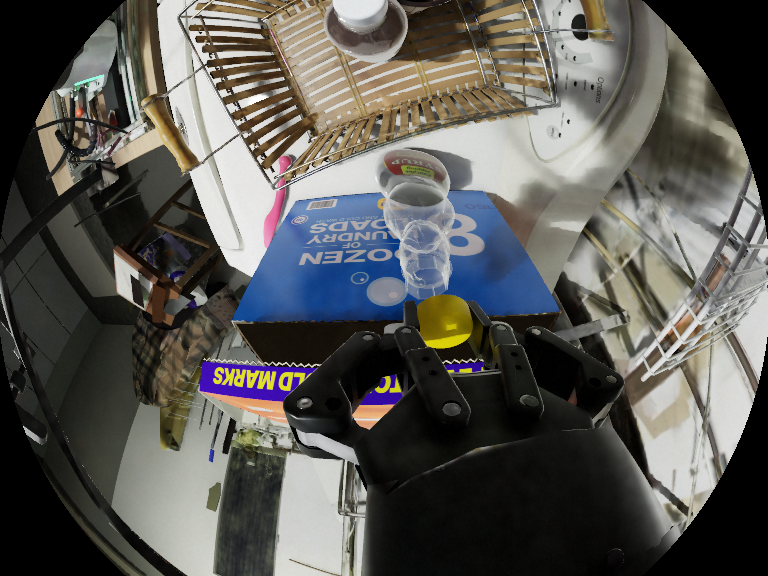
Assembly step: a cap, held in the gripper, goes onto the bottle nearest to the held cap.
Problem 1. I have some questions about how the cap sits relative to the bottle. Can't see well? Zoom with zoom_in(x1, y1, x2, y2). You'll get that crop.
zoom_in(400, 260, 500, 360)
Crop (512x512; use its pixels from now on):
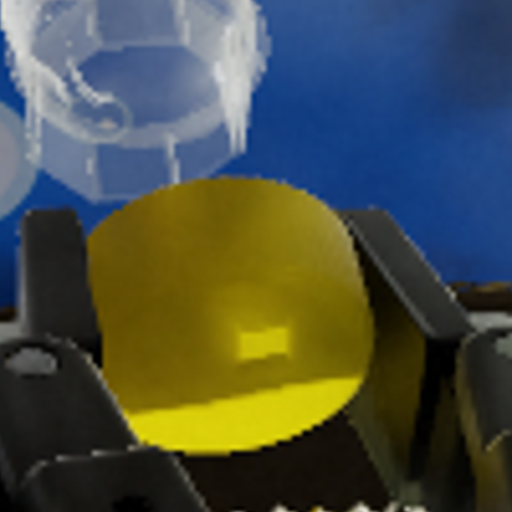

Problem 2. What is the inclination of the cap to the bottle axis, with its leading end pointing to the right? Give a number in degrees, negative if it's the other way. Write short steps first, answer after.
Leading end at (213, 275)
10 mm back along its center line: (224, 339)
If it were straight, that would be at (223, 340)
The difference has a component of 1.3 px to the right
At about 8.49 px/mm, that's 1.3 / 8.49 = 0.2 mm
Its back end leans asin(0.2 / 10) = 1° that way, so its leading end points to the left
Final answer: -1

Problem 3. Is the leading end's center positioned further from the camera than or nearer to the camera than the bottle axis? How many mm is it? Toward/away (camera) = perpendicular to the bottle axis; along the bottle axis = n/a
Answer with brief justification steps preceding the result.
Leading end at (213, 275), bottle at (139, 124)
Gap along the axis ≈ 19.9 mm
Pushed straight on, it lands at (193, 160)
Its miss has a component of 44.2 px further from the camera
Scale that way ≈ 5.48 px/mm
Offset = 44.2 / 5.48 = 8.1 mm
Final answer: 8.1 mm further

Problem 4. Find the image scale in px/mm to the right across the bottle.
7.8

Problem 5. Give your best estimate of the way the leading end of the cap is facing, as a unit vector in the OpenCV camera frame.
[0.01, -0.68, 0.73]

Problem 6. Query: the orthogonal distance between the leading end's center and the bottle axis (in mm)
10.2
